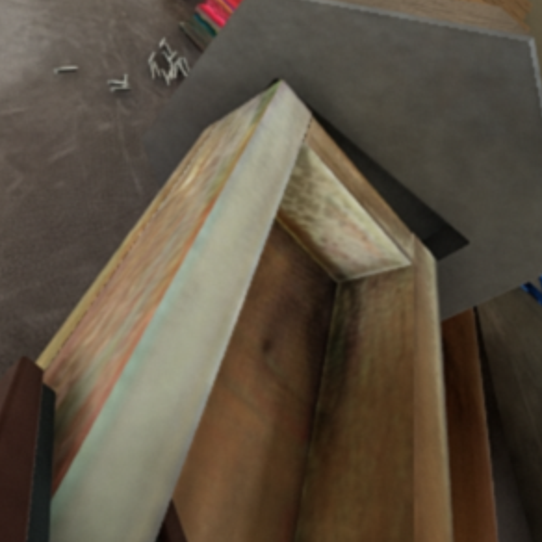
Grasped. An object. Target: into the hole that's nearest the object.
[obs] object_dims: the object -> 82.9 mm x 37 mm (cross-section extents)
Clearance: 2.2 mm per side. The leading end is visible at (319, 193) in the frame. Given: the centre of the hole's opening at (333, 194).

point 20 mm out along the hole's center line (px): (325, 232)
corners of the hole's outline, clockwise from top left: (275, 76), (471, 243), (381, 292), (209, 150)
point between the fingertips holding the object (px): (39, 492)
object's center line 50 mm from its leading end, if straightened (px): (288, 325)

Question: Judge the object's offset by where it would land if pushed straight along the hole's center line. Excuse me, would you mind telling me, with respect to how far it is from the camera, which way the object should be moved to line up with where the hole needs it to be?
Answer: Farther from the camera

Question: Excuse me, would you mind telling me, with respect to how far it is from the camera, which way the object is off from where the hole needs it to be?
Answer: Too near the camera
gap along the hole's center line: 7.2 mm

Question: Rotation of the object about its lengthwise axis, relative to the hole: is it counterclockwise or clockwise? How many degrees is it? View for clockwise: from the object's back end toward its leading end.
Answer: clockwise, 12 degrees

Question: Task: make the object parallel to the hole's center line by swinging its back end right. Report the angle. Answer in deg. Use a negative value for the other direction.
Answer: 1

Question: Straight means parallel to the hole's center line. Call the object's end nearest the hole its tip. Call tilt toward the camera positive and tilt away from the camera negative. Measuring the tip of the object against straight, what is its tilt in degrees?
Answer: +7°

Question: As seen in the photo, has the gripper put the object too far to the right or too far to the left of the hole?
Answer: It has put it too far to the left.
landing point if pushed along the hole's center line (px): (322, 181)
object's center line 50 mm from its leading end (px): (282, 337)
